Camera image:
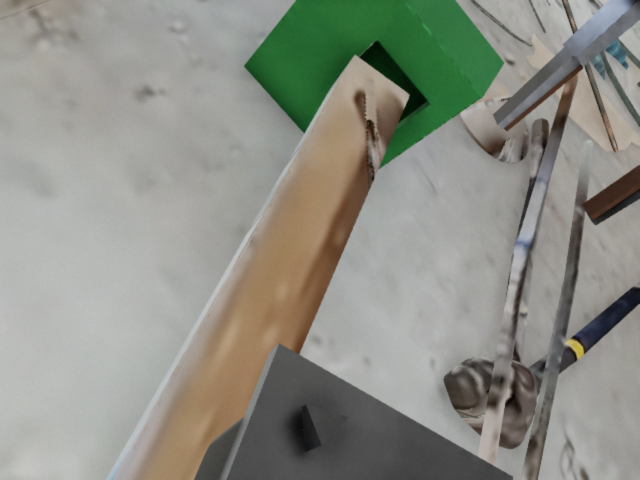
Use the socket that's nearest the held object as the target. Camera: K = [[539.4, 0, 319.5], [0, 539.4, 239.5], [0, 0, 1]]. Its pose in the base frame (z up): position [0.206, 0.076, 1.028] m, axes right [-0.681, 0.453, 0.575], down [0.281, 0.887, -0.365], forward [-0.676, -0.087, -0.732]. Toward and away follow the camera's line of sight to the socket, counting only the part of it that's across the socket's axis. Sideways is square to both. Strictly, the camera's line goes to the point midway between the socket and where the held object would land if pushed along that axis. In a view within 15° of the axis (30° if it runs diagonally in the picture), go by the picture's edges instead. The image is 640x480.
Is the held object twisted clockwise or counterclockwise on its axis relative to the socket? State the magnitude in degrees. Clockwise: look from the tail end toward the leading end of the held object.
8.1° counterclockwise
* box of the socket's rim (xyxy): [335, 39, 430, 137]
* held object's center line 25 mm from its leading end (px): (347, 129)
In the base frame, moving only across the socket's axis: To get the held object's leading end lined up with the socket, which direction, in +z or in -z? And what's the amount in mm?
0.3 mm +z
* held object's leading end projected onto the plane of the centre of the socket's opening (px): (375, 85)
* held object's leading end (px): (369, 90)
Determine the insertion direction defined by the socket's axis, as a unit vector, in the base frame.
[-0.93, -0.37, 0.00]
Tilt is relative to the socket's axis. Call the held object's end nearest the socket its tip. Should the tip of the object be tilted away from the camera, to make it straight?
Yes
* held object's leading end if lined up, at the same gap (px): (376, 96)
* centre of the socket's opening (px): (381, 91)
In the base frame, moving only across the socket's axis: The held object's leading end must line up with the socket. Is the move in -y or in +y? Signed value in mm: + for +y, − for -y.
3.3
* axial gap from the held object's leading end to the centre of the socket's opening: 5.5 mm
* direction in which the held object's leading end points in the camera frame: [0.38, -0.73, 0.56]
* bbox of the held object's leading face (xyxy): [331, 53, 410, 124]
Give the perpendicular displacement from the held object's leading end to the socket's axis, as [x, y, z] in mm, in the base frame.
[-1.3, 3.3, 0.3]
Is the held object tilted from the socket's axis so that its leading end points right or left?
left
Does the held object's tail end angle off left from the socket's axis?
no
